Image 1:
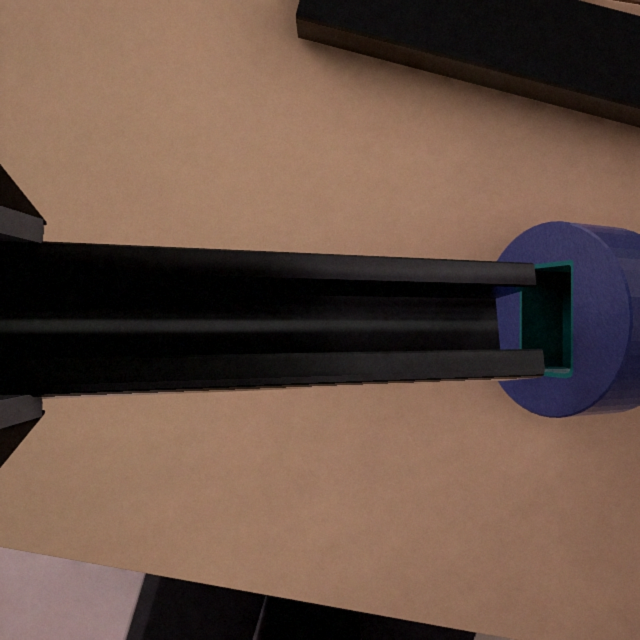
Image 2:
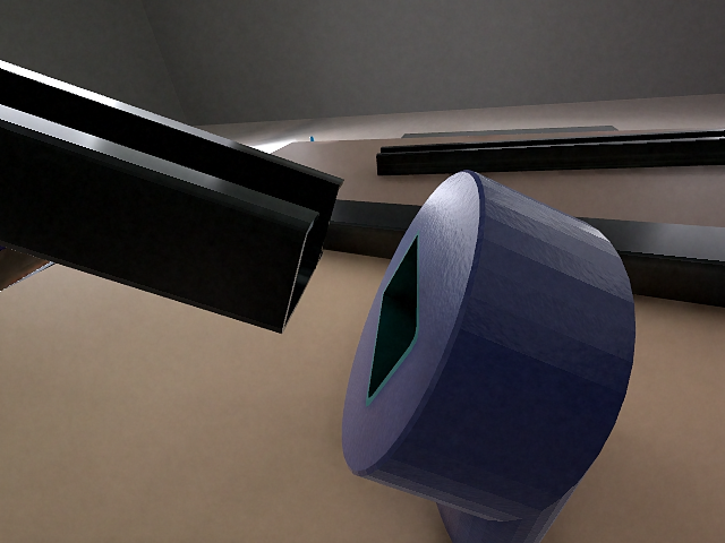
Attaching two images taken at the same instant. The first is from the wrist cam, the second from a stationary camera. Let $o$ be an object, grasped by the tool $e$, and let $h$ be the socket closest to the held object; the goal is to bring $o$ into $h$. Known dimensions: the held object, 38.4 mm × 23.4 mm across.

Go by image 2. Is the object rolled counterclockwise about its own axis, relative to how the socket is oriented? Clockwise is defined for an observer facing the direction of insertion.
yes
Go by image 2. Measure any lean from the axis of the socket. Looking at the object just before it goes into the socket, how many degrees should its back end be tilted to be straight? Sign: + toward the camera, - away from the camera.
+2°
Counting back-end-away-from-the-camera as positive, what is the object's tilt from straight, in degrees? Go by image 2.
2 degrees
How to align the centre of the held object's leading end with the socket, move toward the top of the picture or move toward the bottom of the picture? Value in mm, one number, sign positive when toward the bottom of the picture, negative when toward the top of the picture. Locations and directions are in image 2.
7
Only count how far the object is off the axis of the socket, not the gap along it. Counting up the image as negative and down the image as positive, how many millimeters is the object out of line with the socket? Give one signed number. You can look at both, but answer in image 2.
-7 mm
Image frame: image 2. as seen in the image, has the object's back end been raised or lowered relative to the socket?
it's been lowered.
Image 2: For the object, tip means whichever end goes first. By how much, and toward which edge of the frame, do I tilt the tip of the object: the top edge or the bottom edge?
4° toward the bottom edge
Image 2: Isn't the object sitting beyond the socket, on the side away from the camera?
No
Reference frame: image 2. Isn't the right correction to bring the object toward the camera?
No
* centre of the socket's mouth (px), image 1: [545, 319]
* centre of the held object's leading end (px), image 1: [516, 323]
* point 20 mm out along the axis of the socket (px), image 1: [504, 318]
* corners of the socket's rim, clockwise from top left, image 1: [521, 270], [571, 264], [570, 374], [521, 369]
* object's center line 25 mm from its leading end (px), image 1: [455, 323]
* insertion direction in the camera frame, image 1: [0.90, 0.01, 0.43]
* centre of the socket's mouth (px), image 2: [395, 308]
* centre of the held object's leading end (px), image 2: [317, 246]
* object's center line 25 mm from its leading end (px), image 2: [209, 210]
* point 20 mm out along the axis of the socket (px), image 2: [322, 280]
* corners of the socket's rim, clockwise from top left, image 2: [417, 234], [416, 336], [366, 402], [383, 293]
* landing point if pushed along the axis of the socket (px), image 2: [413, 285]
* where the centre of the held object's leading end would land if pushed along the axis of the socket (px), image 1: [566, 324]
